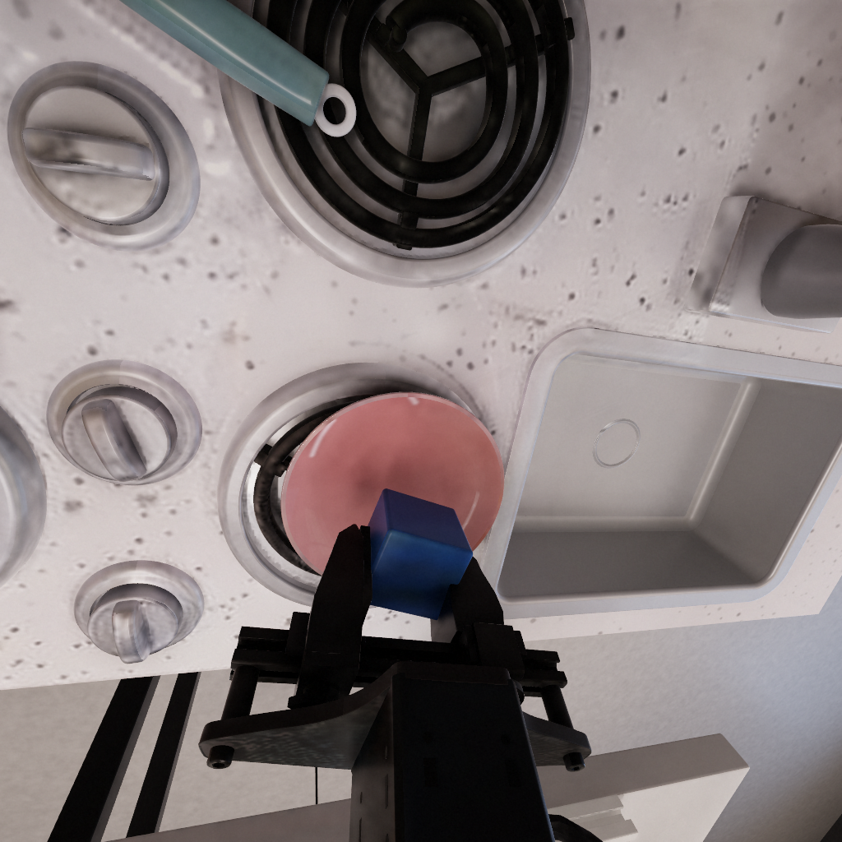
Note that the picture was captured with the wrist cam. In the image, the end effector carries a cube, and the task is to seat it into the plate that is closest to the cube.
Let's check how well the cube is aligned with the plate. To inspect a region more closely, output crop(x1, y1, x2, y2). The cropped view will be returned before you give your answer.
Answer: crop(190, 280, 610, 700)
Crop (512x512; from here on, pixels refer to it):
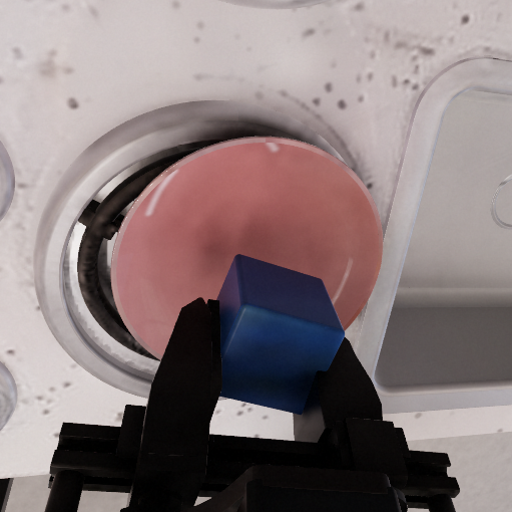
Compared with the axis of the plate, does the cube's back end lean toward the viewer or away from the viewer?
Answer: Toward
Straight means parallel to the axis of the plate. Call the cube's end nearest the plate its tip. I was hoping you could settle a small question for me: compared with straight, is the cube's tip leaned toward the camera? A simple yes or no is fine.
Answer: No
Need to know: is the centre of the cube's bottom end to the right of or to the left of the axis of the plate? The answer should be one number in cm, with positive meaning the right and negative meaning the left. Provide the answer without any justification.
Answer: -0.12
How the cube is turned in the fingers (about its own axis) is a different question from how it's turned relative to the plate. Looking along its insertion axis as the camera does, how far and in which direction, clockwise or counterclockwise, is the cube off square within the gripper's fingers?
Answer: It's 8° clockwise off square in the fingers.
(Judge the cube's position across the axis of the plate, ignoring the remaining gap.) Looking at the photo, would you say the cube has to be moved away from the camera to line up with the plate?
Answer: No
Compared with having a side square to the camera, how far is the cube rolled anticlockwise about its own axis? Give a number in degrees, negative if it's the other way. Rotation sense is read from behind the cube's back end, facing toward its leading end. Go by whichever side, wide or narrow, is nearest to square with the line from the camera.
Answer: -32
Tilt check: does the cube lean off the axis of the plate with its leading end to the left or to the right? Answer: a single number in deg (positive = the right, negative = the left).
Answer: 4
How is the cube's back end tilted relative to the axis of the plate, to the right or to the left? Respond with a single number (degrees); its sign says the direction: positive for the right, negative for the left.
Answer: -4
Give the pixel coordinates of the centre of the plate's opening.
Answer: (255, 269)
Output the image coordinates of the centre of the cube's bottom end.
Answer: (263, 303)
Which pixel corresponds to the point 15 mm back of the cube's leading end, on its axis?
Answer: (269, 331)
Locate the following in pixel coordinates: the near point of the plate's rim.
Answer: (214, 152)
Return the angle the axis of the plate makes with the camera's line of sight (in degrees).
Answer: 34
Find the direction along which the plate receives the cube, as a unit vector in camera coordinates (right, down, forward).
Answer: [-0.24, -0.36, 0.90]
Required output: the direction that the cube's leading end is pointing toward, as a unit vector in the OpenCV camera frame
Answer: [-0.14, -0.31, 0.94]
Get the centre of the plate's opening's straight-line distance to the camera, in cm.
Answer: 18.5 cm
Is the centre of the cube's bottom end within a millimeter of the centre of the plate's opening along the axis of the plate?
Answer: No
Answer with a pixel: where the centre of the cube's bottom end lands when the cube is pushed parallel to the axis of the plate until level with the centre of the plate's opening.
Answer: (252, 271)
